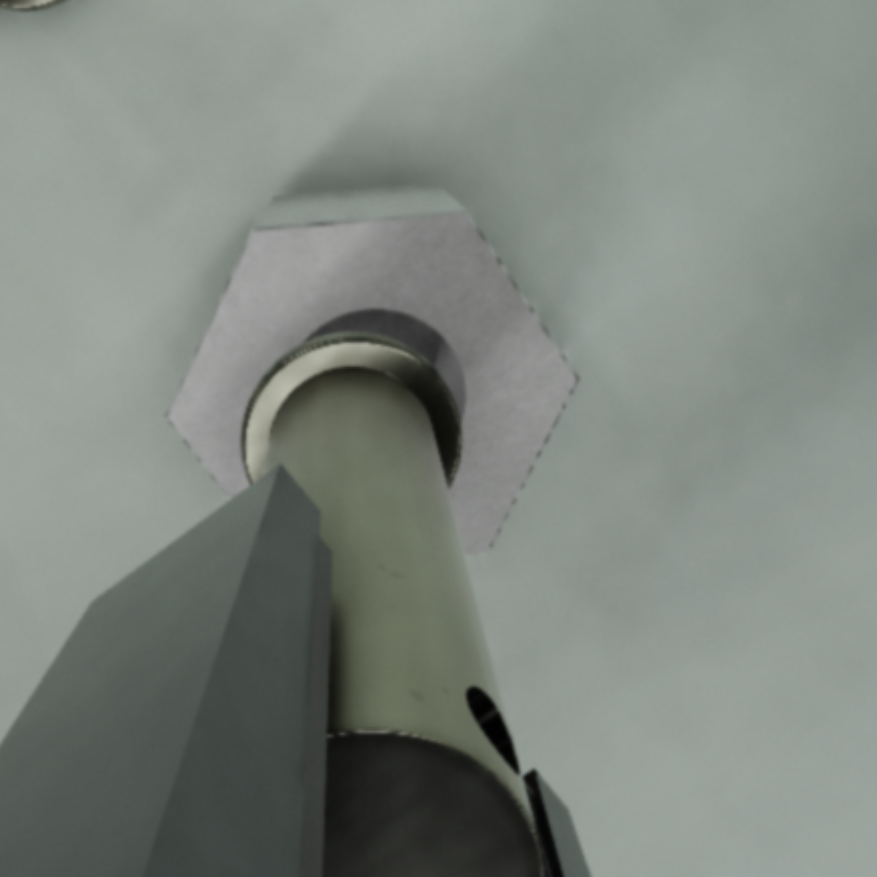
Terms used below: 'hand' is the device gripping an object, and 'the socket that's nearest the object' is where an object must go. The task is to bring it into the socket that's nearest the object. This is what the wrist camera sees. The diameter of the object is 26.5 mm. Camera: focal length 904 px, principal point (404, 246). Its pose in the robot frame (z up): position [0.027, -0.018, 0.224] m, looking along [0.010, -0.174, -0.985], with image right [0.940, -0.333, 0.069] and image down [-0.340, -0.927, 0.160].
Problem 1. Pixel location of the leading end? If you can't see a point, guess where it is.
(352, 434)
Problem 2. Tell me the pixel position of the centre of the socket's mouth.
(374, 398)
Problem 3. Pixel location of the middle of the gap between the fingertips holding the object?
(339, 719)
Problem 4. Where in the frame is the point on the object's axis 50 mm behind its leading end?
(357, 708)
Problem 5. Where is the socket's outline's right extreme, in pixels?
(465, 390)
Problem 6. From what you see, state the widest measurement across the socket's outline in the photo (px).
184 px
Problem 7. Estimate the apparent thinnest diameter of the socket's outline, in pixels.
175 px
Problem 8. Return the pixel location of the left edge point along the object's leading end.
(243, 443)
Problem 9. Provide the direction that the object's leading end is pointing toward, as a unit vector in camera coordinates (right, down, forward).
[-0.06, -0.17, 0.98]
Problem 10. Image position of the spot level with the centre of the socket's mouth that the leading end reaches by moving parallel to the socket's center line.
(350, 371)
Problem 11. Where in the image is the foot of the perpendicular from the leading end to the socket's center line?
(382, 467)
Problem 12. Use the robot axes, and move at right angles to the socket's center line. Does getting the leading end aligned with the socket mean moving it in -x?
No
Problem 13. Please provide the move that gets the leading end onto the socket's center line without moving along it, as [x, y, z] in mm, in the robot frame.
[2.1, -5.3, 0.0]
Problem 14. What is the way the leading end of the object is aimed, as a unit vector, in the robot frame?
[0.01, 0.01, -1.00]
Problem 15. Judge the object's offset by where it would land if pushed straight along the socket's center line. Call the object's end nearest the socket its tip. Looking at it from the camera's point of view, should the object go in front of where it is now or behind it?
behind
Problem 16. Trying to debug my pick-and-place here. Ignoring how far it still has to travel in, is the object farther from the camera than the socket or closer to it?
Closer
